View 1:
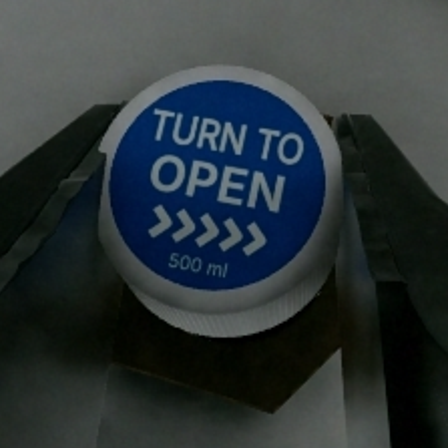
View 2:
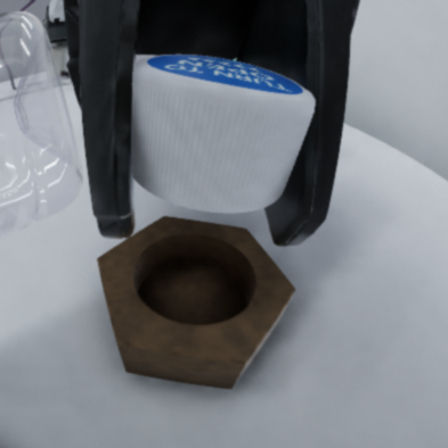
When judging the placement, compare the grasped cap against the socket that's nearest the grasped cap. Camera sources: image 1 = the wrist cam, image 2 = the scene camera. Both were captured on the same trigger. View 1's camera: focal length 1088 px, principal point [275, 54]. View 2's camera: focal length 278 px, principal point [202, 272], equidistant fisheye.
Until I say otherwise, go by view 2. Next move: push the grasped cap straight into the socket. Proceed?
No. Swing the grasped cap's upper end 3° left and 6° farther from the camera, pivoting on its lower end. Then guide it straight in.

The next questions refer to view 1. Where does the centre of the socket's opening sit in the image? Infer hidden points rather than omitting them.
[233, 238]

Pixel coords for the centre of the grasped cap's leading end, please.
[226, 219]

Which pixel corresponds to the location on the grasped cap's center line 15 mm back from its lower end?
[218, 188]

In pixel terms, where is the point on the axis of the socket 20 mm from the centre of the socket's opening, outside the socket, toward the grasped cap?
[228, 224]

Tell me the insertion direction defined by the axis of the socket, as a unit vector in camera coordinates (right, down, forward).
[-0.01, 0.26, 0.96]

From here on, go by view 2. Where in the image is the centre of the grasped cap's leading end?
[208, 162]

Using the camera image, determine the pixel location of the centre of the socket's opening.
[195, 272]

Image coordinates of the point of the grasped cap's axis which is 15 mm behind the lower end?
[223, 88]

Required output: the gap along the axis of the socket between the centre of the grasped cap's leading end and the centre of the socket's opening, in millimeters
29 mm

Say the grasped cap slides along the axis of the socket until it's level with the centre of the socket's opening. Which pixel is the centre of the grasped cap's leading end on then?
[194, 271]

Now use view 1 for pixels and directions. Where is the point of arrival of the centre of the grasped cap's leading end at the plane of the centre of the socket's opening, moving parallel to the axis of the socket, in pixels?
[233, 241]

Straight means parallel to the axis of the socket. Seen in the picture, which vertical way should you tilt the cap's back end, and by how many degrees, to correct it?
Down, 7°

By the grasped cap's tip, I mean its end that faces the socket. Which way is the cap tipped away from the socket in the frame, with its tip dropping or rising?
dropping
